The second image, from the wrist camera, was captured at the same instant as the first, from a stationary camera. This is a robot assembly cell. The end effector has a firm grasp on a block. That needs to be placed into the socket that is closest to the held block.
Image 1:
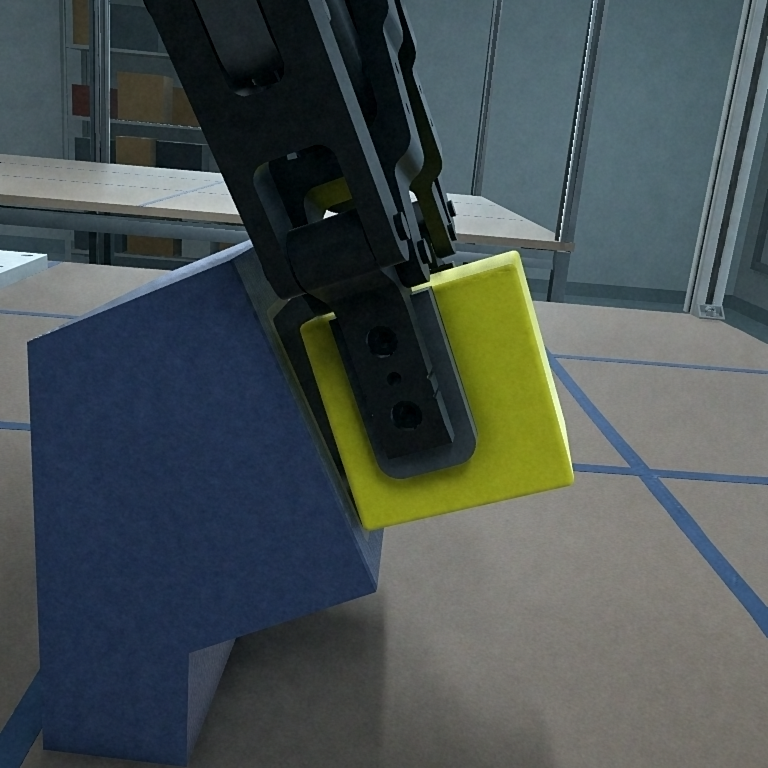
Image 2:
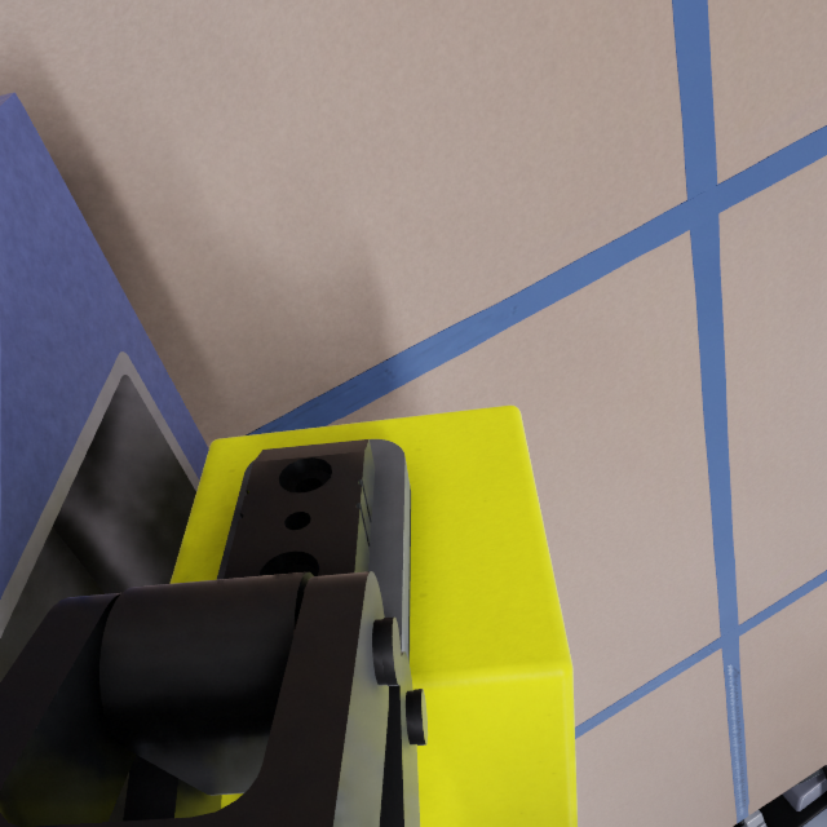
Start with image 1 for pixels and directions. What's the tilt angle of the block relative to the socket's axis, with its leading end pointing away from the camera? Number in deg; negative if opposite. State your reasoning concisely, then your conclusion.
If it were straight, the block would be seen about 79° from end-on
It's seen about 75° from end-on
Its tail end leans 79 - 75 = 4° toward the camera, so its leading end points away from the camera
So: +4
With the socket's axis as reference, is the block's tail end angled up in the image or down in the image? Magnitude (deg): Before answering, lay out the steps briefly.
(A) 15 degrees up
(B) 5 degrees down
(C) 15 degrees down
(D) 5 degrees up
Leading end at (353, 405)
30 mm back along its center line: (467, 376)
If it were straight, that would be at (464, 365)
The difference has a component of 10.9 px down in the image
At about 4.05 px/mm, that's 10.9 / 4.05 = 2.7 mm
Its tail end leans asin(2.7 / 30) = 5° that way, so its leading end points up in the image
So: B
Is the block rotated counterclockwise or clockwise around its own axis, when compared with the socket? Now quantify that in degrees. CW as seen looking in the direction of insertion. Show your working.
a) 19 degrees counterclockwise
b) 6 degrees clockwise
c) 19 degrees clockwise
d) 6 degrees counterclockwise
Across its leading end, its midline runs from (323, 311) to (381, 496)
Matched to the socket, that would run from (321, 313) to (383, 493)
So it's rolled about 6° clockwise
So: b
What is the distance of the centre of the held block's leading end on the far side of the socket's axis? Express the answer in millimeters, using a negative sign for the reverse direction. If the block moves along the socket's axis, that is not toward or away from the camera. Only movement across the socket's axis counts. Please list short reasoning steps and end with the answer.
Image 1: leading end at (353, 405), socket at (332, 395)
Image 2: leading end at (223, 664), socket at (153, 640)
Let g be the gap along the axis, d the offset away from image 1's camera, and s the offset downward in image 1
s ≈ 4.5 mm
In image 1 it looks 3.9 mm out along the axis: 0.98 g + 0.21 d = 3.9
In image 2 it looks 4.5 mm across the axis (down is positive): -0.76 d - 0.65 s = 4.5
Solving: g = 6.1 mm, d = -9.8 mm
So: -9.8
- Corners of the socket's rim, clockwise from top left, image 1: (306, 281), (377, 450), (364, 531), (272, 319)
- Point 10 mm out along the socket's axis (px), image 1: (367, 382)
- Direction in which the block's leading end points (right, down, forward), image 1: [-0.94, 0.25, 0.22]
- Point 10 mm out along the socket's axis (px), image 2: (218, 633)
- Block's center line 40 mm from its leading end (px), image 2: (486, 638)
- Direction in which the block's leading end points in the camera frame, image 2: [-0.99, 0.12, 0.06]
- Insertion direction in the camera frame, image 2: [-0.97, 0.14, 0.18]
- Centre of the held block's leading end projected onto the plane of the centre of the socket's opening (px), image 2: (186, 667)
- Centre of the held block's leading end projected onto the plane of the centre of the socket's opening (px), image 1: (331, 413)
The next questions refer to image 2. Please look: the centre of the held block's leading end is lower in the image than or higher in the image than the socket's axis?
Lower
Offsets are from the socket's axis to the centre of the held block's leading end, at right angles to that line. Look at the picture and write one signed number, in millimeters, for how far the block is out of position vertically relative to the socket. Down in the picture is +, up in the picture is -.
+4.3 mm
